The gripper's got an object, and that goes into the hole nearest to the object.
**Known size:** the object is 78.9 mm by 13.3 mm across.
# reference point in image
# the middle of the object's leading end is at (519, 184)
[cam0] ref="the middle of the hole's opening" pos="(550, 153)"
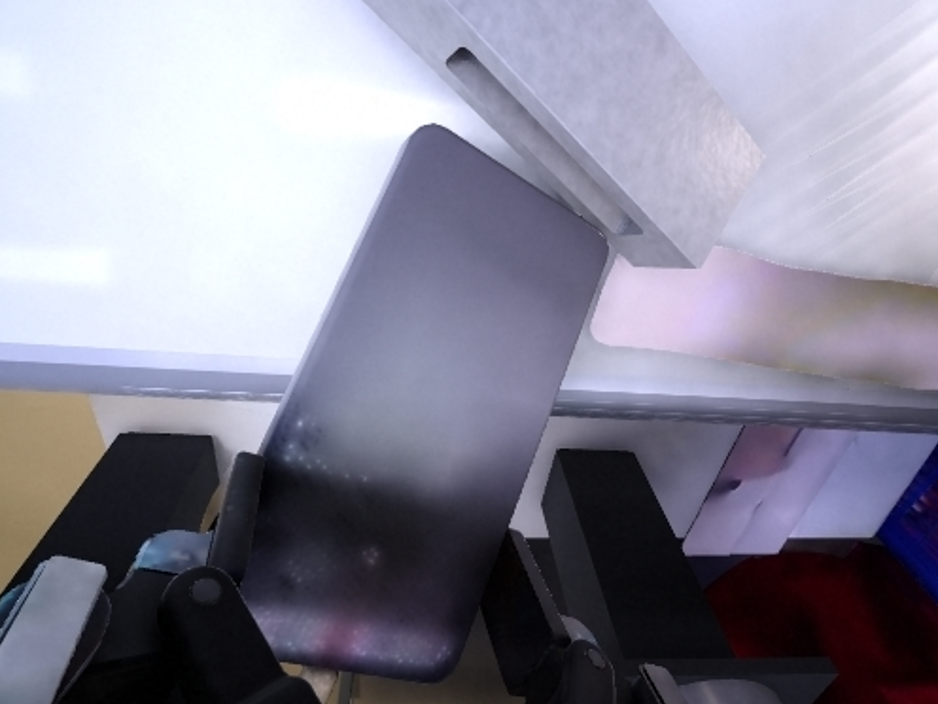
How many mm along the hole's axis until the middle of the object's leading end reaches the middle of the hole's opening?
6.8 mm

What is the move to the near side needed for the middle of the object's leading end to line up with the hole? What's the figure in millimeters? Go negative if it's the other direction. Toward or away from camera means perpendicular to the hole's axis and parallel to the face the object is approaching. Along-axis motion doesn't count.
14.8

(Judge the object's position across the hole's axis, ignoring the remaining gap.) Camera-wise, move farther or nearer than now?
Nearer

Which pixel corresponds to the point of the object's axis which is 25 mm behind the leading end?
(491, 252)

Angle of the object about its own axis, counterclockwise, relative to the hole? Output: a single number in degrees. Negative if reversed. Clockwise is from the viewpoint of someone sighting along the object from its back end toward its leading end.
1

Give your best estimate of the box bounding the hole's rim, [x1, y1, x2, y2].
[442, 43, 646, 236]

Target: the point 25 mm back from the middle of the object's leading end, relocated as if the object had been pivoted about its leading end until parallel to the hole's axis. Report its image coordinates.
(478, 245)

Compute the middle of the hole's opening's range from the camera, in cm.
15.8 cm

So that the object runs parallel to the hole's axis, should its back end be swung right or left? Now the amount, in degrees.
11 deg left

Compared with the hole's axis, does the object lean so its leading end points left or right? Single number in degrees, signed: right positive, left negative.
-11

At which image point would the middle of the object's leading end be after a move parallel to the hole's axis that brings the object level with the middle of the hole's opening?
(530, 168)

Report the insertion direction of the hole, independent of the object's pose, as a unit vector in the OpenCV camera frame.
[0.55, -0.82, 0.17]

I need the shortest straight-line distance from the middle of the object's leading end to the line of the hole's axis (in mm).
15.0
